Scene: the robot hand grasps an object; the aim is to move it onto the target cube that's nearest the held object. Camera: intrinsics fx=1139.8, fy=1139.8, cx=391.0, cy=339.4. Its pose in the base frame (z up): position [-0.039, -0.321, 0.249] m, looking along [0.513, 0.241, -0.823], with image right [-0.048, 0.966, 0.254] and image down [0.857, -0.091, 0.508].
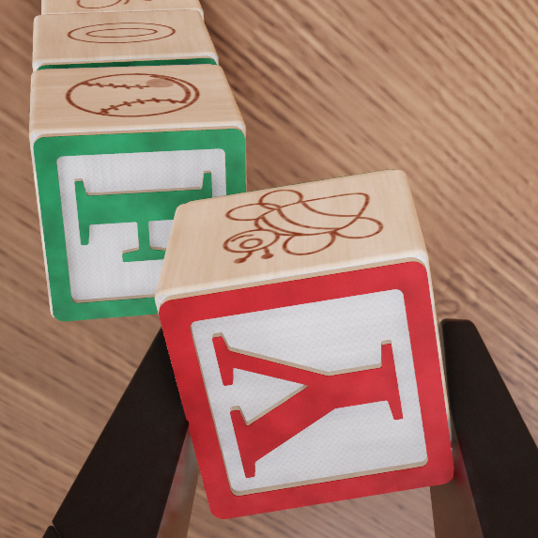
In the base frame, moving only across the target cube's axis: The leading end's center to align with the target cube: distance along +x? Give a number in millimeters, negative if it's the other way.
-0.5

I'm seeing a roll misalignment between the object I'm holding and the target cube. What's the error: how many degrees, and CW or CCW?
10° CCW

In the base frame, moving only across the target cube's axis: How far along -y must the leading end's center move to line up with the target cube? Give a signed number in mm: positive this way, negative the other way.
19.8

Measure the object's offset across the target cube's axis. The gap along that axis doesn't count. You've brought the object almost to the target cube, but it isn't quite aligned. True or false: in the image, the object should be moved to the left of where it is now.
True

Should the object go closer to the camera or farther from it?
Closer

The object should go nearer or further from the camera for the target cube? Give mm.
Nearer, 5.0 mm.

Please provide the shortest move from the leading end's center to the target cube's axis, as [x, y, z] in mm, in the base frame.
[-0.5, -19.8, 0.0]

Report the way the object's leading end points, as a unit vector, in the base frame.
[0.06, 0.18, -0.98]

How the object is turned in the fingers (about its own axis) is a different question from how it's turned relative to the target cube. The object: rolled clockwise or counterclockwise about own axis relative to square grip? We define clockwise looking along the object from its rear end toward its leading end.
Counterclockwise

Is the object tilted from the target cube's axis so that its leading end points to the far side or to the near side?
Far side

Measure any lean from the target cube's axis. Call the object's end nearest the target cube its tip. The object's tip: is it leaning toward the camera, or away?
away

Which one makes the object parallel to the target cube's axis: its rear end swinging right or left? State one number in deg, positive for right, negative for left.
9

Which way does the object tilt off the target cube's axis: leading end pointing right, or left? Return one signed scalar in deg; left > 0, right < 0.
-9

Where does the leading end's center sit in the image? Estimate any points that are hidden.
(309, 285)

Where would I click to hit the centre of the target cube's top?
(147, 227)

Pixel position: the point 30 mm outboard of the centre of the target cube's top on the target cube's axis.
(166, 332)

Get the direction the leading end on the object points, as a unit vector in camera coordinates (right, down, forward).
[-0.08, -0.46, 0.88]

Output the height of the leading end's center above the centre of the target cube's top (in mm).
20.1 mm

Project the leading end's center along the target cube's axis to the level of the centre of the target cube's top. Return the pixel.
(283, 221)
